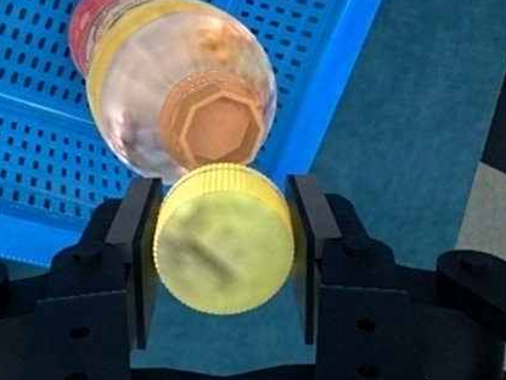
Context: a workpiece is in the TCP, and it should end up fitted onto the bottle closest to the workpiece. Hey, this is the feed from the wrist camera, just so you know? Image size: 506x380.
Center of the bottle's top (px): (222, 134)
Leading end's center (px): (224, 225)
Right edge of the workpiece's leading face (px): (290, 224)
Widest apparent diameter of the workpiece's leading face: 133 px
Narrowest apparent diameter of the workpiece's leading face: 122 px
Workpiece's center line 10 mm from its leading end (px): (224, 245)
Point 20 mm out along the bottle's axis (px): (244, 155)
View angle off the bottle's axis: 23°
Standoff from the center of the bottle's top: 36 mm
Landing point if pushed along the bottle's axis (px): (189, 173)

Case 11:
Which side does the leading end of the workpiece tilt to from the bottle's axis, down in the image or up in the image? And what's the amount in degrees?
0°

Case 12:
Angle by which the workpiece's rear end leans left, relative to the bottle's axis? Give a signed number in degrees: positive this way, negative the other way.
15

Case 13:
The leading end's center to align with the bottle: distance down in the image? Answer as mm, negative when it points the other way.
-11

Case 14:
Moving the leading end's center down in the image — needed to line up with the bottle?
No
